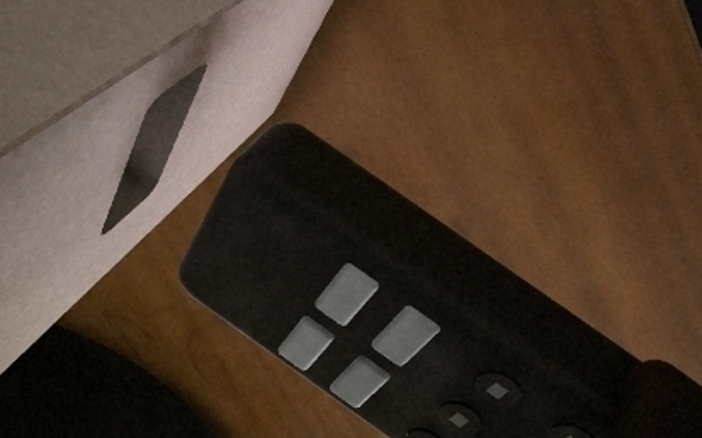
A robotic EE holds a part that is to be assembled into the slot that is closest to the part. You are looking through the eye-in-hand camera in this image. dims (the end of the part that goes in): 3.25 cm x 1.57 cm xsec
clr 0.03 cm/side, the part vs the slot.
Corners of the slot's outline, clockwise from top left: [149, 102], [211, 57], [154, 190], [97, 241]
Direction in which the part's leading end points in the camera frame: [-0.82, -0.57, 0.05]
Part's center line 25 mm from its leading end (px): [352, 291]
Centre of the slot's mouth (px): [152, 152]
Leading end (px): [220, 197]
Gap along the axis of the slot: 13.9 mm
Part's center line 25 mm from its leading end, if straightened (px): [352, 291]
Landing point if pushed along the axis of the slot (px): [148, 146]

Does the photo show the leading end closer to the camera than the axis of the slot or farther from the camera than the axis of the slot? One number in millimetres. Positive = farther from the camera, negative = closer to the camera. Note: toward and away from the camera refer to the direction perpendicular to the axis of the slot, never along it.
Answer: -4.7

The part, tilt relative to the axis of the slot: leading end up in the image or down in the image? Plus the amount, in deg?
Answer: 0°
